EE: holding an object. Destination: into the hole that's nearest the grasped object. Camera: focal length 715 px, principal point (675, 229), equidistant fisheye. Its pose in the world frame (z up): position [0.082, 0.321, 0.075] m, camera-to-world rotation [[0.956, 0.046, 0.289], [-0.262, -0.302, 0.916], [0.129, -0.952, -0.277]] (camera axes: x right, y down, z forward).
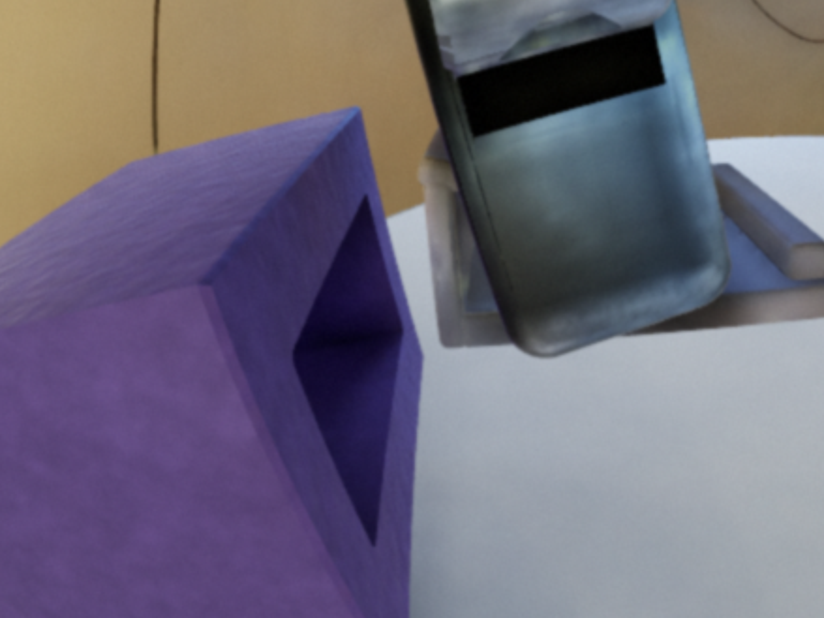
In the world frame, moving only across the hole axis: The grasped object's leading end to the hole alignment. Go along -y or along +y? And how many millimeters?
15.4 mm -y
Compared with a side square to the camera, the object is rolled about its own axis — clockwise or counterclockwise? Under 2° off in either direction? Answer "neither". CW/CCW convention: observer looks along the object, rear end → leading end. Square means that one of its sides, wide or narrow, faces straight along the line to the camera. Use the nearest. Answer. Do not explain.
Counterclockwise
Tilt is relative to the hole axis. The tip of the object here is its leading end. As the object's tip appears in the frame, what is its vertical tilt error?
Tip tilted up
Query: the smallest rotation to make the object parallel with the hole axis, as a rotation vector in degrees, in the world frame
[-1, -8, 2]
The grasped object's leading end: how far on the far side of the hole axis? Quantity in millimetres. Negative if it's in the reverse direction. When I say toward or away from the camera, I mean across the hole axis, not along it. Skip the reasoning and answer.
+11.5
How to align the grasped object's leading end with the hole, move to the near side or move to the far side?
Near side
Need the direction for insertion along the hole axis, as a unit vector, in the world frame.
[-0.97, 0.00, -0.25]
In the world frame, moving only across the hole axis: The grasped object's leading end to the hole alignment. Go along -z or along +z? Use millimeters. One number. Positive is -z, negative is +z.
+9.2
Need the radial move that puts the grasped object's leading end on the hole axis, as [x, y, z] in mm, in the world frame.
[2.4, -15.4, -9.2]
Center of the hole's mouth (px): (363, 338)
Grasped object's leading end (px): (442, 197)
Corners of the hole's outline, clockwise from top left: (366, 191), (403, 329), (375, 551), (290, 356)
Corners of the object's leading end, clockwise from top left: (451, 93), (459, 219), (435, 352), (414, 157)
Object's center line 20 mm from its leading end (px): (604, 188)
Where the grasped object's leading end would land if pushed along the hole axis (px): (361, 213)
